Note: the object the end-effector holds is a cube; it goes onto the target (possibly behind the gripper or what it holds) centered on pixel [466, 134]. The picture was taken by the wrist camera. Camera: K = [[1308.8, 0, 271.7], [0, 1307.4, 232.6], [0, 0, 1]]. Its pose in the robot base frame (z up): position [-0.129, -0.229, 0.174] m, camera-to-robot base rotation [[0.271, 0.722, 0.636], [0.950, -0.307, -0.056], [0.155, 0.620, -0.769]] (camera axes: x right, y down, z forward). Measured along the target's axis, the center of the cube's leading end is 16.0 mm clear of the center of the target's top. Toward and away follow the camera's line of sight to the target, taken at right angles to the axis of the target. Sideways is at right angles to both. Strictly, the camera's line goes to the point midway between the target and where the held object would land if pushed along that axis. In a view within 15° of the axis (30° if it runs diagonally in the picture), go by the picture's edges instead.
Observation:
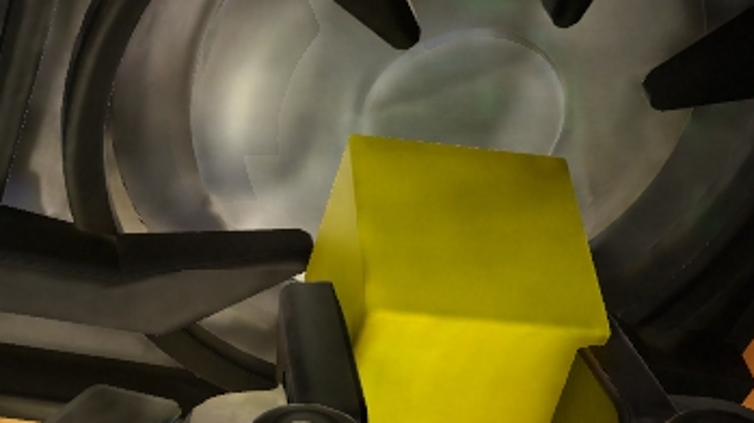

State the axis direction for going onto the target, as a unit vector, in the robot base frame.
[0.00, 0.00, -1.00]
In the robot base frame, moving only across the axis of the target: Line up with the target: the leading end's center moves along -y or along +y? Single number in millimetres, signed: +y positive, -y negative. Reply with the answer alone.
9.8
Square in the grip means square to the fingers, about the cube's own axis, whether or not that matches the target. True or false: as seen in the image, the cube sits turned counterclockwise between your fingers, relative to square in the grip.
False
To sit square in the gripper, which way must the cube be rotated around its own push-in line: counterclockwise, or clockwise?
It must be rotated counterclockwise, by 7 degrees.
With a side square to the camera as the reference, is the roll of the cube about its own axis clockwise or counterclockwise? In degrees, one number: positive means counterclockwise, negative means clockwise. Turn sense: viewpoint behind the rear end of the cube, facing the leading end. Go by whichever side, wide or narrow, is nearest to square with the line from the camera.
-21
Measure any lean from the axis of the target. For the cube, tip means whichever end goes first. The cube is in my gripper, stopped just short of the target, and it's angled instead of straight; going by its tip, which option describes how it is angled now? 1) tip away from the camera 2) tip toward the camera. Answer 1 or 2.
2
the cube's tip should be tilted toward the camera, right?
no
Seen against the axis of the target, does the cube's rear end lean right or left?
left
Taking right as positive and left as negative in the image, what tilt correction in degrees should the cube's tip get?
-10°
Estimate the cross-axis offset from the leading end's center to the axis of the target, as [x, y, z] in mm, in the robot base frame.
[0.7, 9.8, 0.0]
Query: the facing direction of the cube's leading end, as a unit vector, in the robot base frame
[-0.13, 0.16, -0.98]
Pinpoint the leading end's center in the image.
(429, 218)
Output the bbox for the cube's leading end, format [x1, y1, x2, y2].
[302, 130, 567, 294]
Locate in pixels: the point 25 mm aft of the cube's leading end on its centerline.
(451, 368)
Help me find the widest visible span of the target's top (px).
204 px
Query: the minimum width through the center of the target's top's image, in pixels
157 px
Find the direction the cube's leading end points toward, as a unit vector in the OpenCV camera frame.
[-0.03, -0.75, 0.66]
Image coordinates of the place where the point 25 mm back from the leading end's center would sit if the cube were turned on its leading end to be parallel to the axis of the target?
(479, 344)
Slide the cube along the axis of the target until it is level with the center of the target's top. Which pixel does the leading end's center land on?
(401, 151)
